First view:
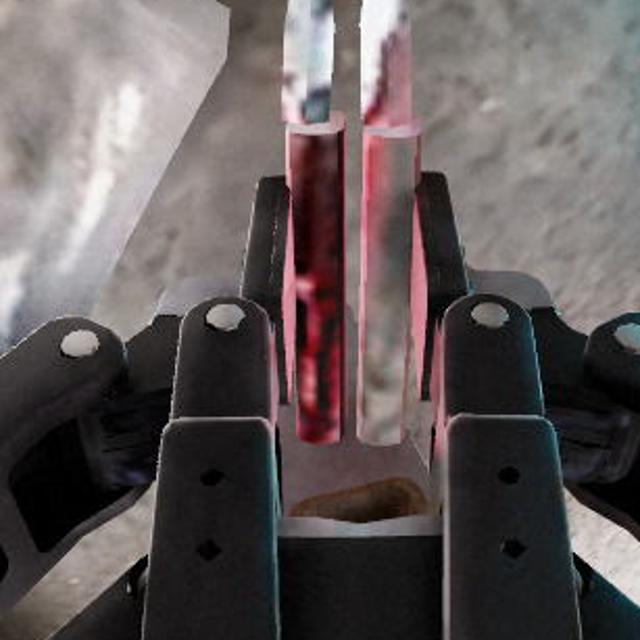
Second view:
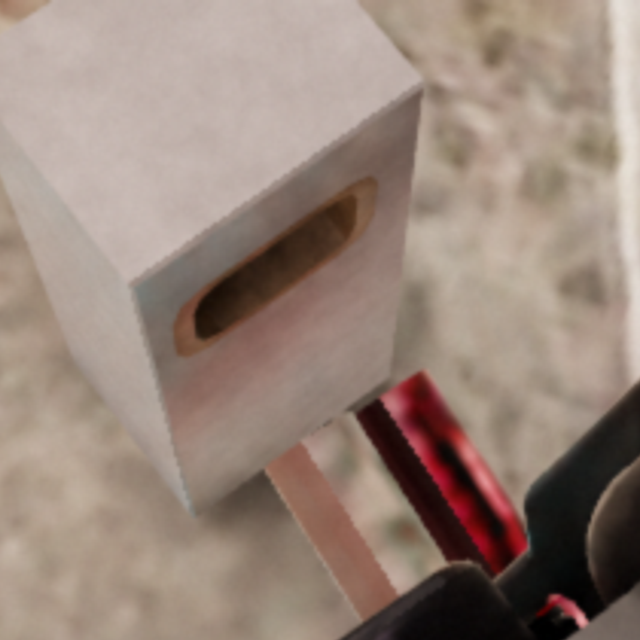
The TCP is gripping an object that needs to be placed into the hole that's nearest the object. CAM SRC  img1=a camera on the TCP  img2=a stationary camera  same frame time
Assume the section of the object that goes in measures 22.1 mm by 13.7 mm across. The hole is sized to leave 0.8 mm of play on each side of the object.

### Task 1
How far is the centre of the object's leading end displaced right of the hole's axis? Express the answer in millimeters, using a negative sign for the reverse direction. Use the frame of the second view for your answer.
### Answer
-4.7

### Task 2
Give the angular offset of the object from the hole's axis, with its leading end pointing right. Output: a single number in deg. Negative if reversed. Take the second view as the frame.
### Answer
6

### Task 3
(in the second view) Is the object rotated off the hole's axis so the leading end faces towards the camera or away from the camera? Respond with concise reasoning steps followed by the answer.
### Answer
If it were straight, the object would be seen about 77° from end-on
It's seen about 87° from end-on
Its rear end leans 87 - 77 = 10° away from the camera, so its leading end points towards the camera
Final answer: towards

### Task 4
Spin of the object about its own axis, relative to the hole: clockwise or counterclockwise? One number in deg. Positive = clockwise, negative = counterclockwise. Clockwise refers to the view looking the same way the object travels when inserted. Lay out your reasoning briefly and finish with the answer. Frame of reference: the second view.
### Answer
Across its leading end, its midline runs from (275, 459) to (409, 377)
Matched to the hole, that would run from (268, 464) to (418, 370)
So it's rolled about 18° clockwise
Final answer: 18

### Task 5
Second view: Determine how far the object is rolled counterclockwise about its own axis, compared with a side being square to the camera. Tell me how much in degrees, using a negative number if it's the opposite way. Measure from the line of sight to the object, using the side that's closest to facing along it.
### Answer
-29

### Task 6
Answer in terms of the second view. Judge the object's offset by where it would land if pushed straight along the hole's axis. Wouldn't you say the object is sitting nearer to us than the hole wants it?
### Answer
No

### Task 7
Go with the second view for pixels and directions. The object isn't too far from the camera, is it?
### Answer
Yes, it is.

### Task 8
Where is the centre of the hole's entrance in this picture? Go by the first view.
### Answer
(362, 523)

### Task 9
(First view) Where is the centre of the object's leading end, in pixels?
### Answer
(351, 424)

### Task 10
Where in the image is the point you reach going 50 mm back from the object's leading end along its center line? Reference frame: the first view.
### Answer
(354, 196)

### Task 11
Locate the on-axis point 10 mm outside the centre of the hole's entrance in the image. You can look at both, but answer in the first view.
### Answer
(363, 496)

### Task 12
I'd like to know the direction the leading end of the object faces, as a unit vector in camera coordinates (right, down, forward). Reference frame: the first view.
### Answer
[0.00, 0.93, 0.37]

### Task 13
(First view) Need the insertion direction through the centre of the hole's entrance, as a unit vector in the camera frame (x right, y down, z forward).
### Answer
[0.01, 0.83, 0.55]

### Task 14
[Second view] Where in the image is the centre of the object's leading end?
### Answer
(344, 417)

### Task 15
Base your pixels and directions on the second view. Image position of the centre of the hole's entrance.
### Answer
(276, 269)

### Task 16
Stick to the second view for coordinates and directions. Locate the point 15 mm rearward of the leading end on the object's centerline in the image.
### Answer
(411, 522)

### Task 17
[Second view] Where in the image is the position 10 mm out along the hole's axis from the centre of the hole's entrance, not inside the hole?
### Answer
(328, 334)

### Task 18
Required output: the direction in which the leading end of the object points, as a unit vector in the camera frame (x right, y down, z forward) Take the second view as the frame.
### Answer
[-0.54, -0.84, 0.03]

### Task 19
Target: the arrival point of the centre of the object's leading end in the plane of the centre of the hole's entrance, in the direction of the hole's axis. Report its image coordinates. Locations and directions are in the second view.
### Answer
(266, 320)

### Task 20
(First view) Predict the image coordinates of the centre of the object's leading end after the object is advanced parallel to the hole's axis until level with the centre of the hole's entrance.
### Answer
(351, 469)
